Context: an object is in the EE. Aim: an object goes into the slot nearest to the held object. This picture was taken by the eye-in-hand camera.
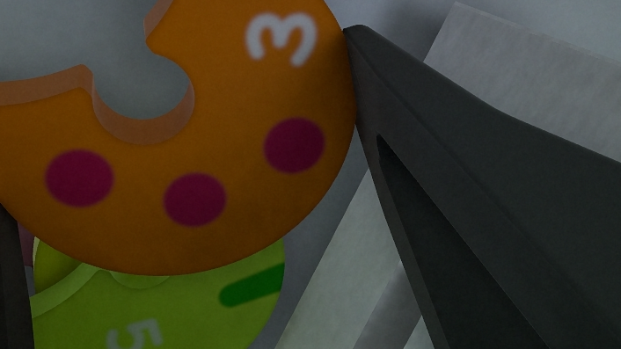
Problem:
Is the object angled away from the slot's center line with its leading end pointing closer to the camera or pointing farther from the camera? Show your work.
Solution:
If it were straight, the object would be seen about 51° from end-on
It's seen about 61° from end-on
Its rear end leans 61 - 51 = 10° farther from the camera, so its leading end points closer to the camera
So: closer

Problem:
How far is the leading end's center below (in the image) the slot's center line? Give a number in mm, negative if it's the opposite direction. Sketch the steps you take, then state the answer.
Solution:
Leading end at (302, 201), slot at (434, 243)
Gap along the axis ≈ 31.3 mm
Pushed straight in, it lands at (434, 242)
Its miss has a component of 0.5 px up in the image
Scale that way ≈ 5.75 px/mm
Offset = 0.5 / 5.75 = 0.1 mm
So: -0.1

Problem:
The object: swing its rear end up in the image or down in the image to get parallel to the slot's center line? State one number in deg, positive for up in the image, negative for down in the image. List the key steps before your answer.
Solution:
Leading end at (302, 201)
30 mm back along its center line: (138, 82)
If it were straight, that would be at (122, 146)
The difference has a component of 66.6 px up in the image
At about 7.9 px/mm, that's 66.6 / 7.9 = 8.4 mm
Its rear end leans asin(8.4 / 30) = 16° that way, so its leading end points down in the image
So: -16

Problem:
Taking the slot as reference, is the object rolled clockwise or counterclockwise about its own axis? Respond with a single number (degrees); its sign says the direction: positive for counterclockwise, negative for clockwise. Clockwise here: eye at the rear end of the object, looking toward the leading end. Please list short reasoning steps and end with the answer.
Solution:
Across its leading end, its midline runs from (264, 240) to (340, 161)
Matched to the slot, that would run from (267, 246) to (337, 157)
So it's rolled about 12° clockwise
So: -12

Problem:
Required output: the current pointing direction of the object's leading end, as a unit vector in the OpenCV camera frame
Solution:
[0.69, 0.54, 0.49]

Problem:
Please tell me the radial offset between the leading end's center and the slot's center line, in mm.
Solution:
0.1 mm
